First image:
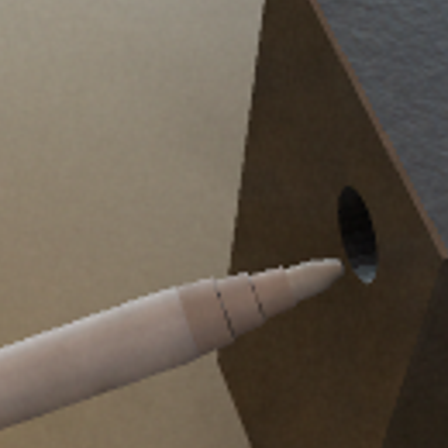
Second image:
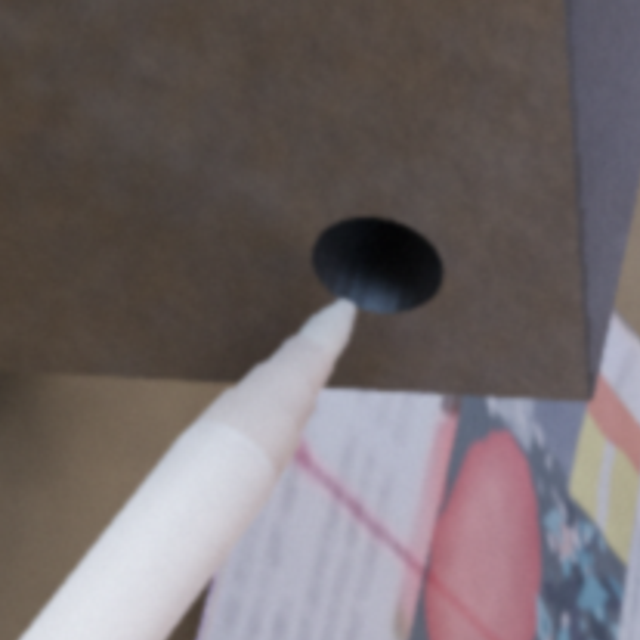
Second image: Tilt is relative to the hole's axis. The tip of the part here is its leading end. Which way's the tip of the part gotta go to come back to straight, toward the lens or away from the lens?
Away
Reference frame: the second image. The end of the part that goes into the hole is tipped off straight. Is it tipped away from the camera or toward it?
toward
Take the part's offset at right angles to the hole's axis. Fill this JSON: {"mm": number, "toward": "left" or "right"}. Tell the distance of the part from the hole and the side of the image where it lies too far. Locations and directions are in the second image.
{"mm": 1.1, "toward": "left"}
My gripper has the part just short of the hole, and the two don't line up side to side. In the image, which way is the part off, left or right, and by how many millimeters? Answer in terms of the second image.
Left, 1.1 mm
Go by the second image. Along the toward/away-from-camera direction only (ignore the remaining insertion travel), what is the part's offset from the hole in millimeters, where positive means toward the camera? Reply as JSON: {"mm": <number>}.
{"mm": -2.7}
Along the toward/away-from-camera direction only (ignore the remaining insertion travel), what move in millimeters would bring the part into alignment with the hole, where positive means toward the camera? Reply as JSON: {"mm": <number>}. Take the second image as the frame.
{"mm": 2.7}
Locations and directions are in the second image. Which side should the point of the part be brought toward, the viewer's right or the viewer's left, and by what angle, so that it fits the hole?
The viewer's left, 15°
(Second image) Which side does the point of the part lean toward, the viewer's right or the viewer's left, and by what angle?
The viewer's right, 15°
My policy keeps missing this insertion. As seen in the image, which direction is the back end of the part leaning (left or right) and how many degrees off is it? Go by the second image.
Left, 15 degrees
